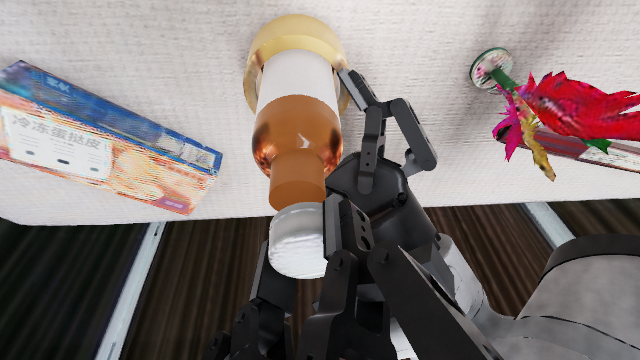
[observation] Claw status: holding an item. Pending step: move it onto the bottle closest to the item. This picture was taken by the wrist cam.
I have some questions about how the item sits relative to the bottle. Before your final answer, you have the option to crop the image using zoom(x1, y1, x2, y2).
zoom(240, 160, 390, 310)
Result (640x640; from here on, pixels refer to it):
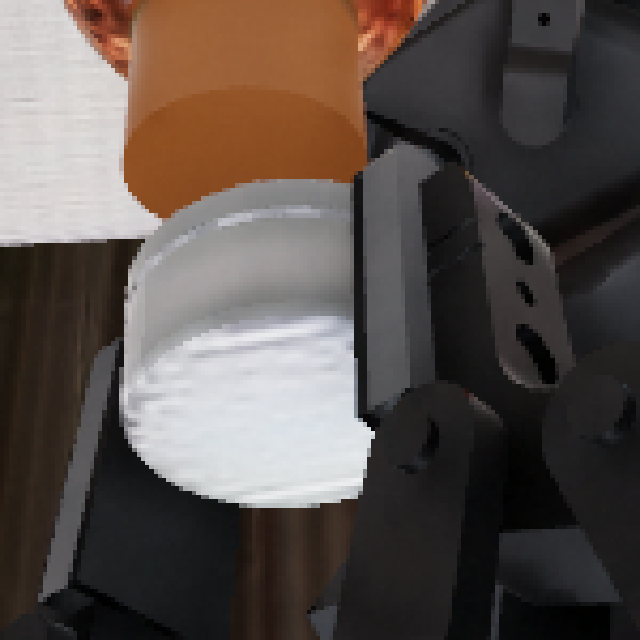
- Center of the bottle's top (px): (245, 168)
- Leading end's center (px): (290, 290)
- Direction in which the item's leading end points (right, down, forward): [-0.07, -0.65, 0.75]
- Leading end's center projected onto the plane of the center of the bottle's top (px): (284, 166)
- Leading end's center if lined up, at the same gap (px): (247, 293)
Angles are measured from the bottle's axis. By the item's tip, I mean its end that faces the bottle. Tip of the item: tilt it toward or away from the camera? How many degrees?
Toward, 7.2°
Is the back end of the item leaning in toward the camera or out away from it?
toward
